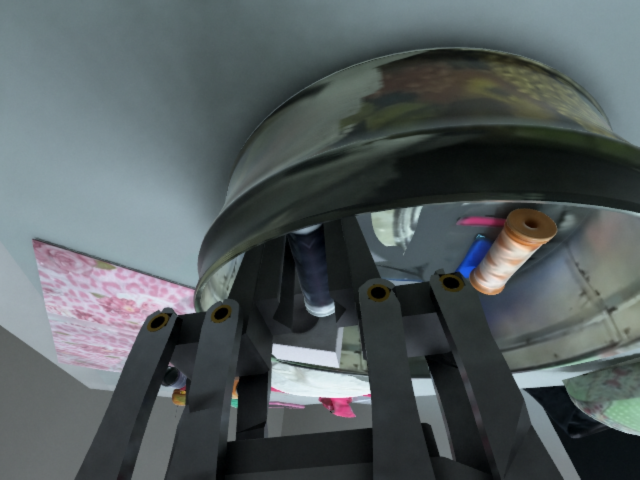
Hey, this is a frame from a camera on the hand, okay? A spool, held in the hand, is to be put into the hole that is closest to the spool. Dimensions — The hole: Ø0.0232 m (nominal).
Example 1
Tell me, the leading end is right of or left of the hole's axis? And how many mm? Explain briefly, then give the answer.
Leading end at (323, 302), hole at (299, 312)
Gap along the axis ≈ 4.6 mm
Pushed straight in, it lands at (324, 305)
Its miss has a component of 25.2 px right
Scale that way ≈ 1.77 px/mm
Offset = 25.2 / 1.77 = 14.2 mm
Final answer: right, 14.2 mm
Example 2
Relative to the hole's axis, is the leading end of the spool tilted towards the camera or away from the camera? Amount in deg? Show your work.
If it were straight, the spool would be seen about 24° from end-on
It's seen about 42° from end-on
Its rear end leans 42 - 24 = 18° away from the camera, so its leading end points towards the camera
Final answer: towards, 18°
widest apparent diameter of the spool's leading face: 36 px
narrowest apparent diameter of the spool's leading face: 27 px
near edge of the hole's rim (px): (305, 332)
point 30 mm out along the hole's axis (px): (288, 288)
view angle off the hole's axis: 24°
